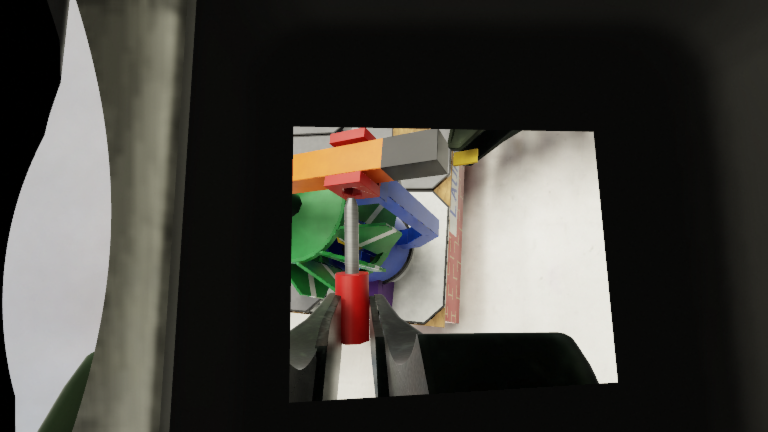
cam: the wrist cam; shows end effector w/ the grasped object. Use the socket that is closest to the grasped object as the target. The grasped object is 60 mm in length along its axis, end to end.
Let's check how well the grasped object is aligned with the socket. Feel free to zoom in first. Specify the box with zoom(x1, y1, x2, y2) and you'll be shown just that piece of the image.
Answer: zoom(290, 170, 400, 280)
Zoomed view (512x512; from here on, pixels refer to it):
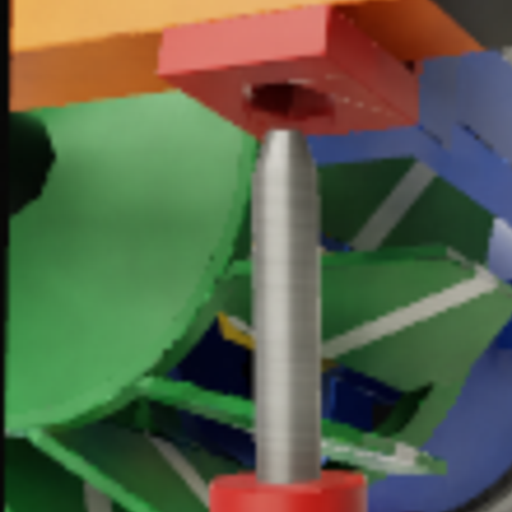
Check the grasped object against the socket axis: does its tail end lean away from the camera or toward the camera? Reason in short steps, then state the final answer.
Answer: If it were straight, the grasped object would be seen about 70° from end-on
It's seen about 86° from end-on
Its tail end leans 86 - 70 = 16° away from the camera, so its leading end points toward the camera
So: Away
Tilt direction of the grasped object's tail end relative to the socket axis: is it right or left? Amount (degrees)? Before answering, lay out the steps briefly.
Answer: Leading end at [284, 129]
30 mm back along its center line: [288, 457]
If it were straight, that would be at [250, 454]
The difference has a component of 39.0 px right
At about 11.27 px/mm, that's 39.0 / 11.27 = 3.5 mm
Its tail end leans asin(3.5 / 30) = 7° that way, so its leading end points left
So: Right, 7°
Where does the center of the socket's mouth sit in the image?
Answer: [288, 101]
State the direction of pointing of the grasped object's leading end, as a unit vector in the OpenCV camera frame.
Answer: [-0.01, -1.00, 0.03]
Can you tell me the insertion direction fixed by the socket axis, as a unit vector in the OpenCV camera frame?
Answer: [0.07, -0.95, 0.30]
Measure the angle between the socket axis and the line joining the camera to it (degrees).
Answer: 69°
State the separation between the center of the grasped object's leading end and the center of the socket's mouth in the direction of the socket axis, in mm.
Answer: 3.9 mm
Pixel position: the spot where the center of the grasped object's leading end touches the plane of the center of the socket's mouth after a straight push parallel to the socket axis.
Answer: [288, 90]
